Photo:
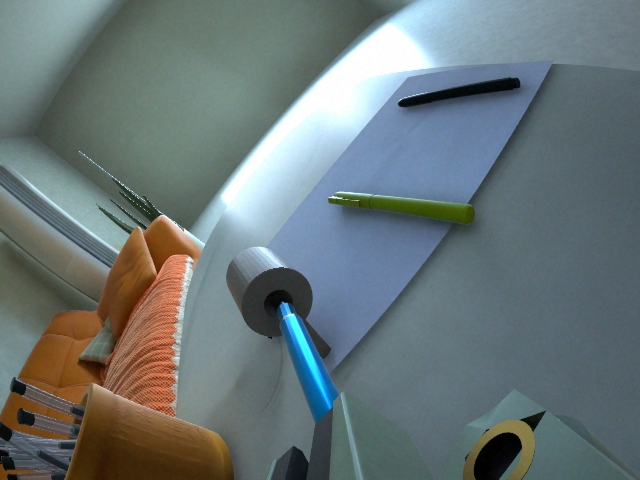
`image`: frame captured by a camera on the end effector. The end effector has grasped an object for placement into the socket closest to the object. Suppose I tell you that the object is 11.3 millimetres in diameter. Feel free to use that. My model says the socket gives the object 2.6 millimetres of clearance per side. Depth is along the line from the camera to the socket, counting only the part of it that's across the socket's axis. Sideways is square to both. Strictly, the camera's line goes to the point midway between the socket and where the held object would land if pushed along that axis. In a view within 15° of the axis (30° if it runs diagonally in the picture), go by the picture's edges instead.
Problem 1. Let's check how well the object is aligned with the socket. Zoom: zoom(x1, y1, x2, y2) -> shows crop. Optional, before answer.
zoom(240, 270, 340, 370)
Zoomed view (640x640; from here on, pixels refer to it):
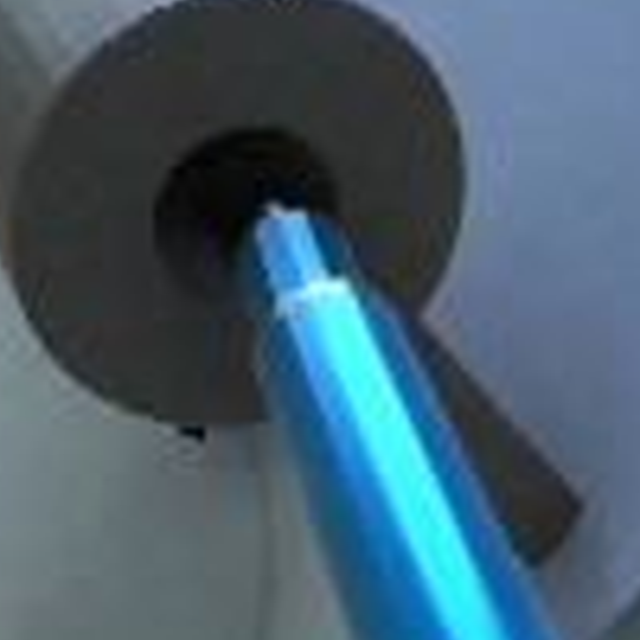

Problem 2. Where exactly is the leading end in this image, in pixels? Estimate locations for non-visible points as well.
(271, 209)

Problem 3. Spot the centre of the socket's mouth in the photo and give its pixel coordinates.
(247, 217)

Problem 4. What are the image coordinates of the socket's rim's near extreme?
(190, 150)

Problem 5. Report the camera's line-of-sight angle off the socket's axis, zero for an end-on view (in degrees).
30 deg

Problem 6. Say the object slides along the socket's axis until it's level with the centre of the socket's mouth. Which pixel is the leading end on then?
(268, 206)

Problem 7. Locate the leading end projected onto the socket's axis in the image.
(250, 221)

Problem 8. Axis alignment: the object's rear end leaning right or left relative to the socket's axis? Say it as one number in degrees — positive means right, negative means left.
-9

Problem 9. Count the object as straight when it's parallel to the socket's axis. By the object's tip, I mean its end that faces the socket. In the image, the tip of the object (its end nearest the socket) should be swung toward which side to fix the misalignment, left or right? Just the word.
left

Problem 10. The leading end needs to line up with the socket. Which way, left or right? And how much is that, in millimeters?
Left, 2.0 mm
